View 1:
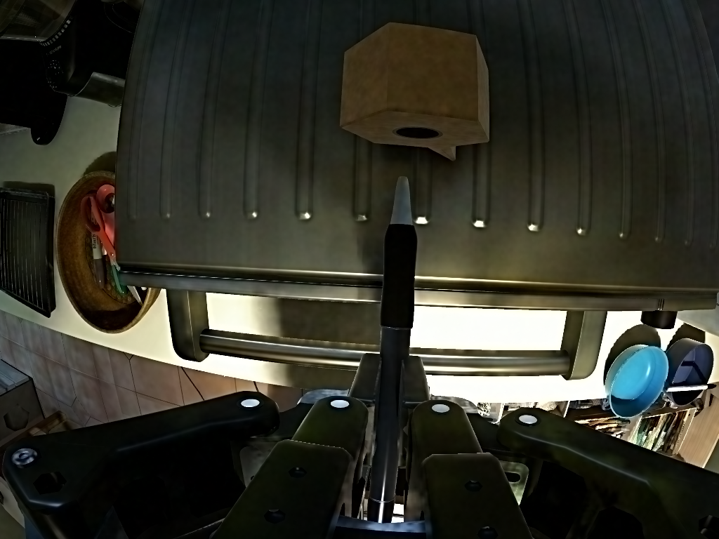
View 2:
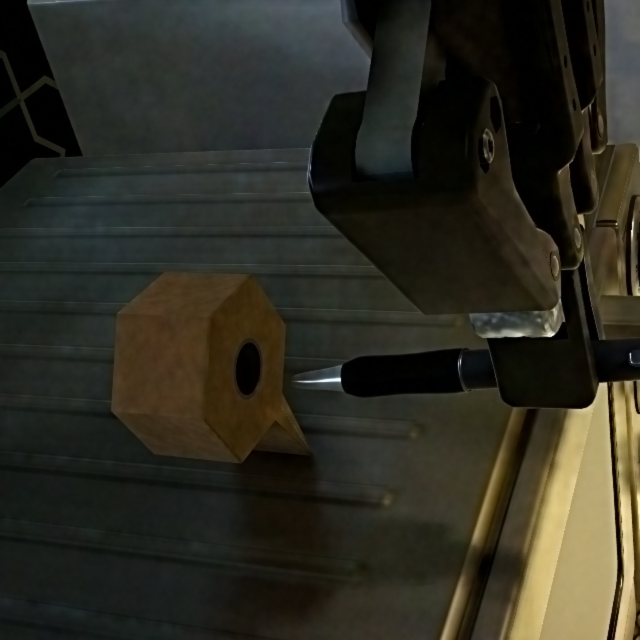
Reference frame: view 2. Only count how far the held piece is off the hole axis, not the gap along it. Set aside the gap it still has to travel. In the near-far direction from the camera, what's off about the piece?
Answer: It's too near the camera.

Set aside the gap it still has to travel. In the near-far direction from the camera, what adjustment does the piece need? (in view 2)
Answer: Move it farther from the camera.

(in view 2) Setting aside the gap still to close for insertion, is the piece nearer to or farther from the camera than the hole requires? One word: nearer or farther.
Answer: nearer

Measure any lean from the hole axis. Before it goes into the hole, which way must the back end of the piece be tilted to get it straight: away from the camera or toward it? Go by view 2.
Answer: The back end must be tilted 4° away from the camera.

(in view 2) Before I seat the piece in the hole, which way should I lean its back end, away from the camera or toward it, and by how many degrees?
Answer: Away from the camera, by 4 degrees.

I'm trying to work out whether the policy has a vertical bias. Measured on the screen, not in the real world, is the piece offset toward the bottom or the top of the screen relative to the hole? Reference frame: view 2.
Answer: Bottom

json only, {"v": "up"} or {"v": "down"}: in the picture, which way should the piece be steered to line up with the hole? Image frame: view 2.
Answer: {"v": "up"}

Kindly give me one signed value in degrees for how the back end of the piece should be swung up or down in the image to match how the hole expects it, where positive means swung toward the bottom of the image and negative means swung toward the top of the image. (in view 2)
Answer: +7°

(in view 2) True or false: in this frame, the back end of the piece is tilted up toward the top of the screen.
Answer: True

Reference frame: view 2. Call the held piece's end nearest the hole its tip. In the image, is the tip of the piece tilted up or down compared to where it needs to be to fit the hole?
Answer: down
